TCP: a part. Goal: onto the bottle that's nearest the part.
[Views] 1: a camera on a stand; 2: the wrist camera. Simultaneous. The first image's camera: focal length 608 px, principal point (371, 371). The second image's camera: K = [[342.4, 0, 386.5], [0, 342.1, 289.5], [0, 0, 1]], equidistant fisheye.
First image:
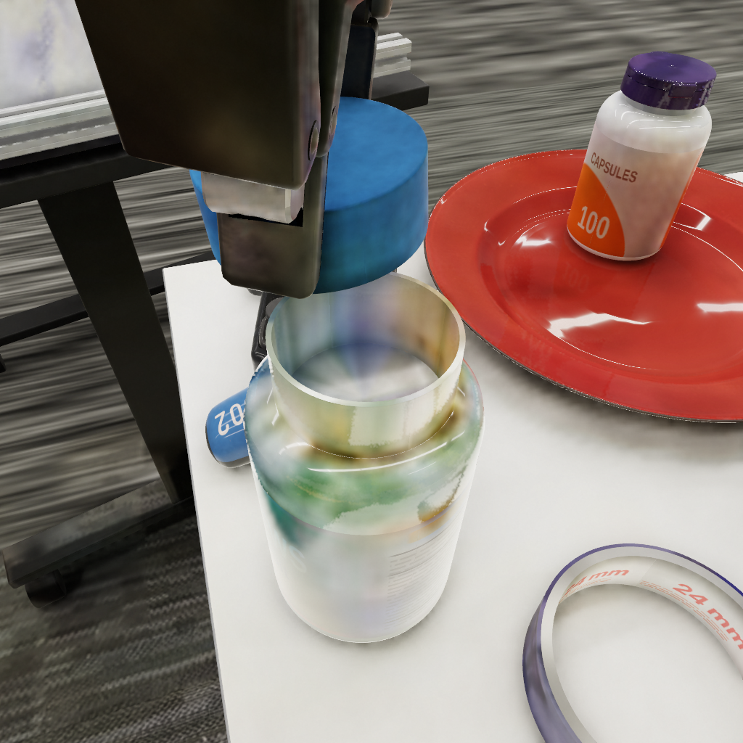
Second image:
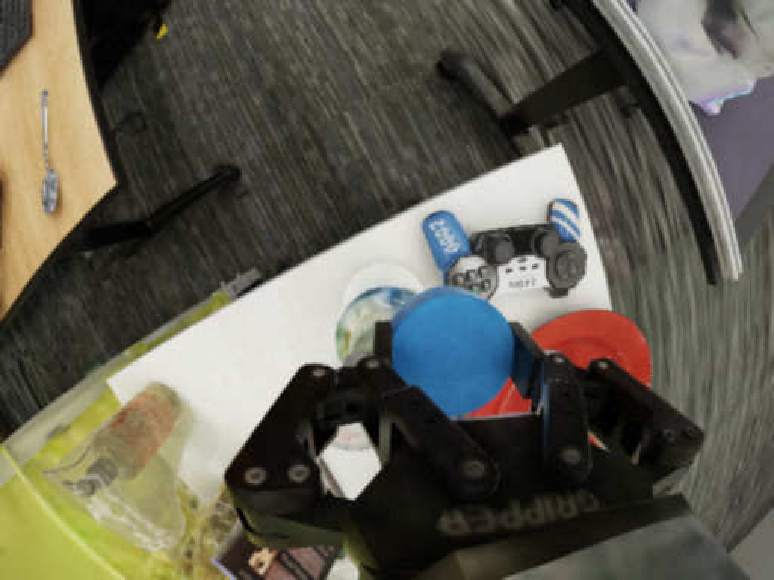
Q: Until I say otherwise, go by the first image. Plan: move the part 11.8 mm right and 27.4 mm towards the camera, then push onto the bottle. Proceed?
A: Not yet. Swing the part's rear end 5° right, pivoting on its leading end. Then make that move, and push it straight on.
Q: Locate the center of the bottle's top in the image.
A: (365, 330)
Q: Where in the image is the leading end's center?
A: (319, 224)
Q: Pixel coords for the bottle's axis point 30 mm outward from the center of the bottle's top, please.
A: (367, 233)
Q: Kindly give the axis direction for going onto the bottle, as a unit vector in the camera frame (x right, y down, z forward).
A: [-0.02, 0.68, 0.73]
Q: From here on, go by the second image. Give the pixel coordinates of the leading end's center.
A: (444, 344)
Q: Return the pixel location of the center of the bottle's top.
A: (393, 363)
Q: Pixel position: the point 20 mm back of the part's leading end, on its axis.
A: (452, 358)
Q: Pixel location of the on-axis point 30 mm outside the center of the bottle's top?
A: (397, 391)
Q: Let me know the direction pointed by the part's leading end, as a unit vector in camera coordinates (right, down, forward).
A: [-0.03, -0.16, 0.99]
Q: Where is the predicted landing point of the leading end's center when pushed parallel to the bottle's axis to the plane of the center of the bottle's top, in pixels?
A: (439, 334)
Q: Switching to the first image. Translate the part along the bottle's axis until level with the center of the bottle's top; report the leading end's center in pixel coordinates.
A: (321, 266)
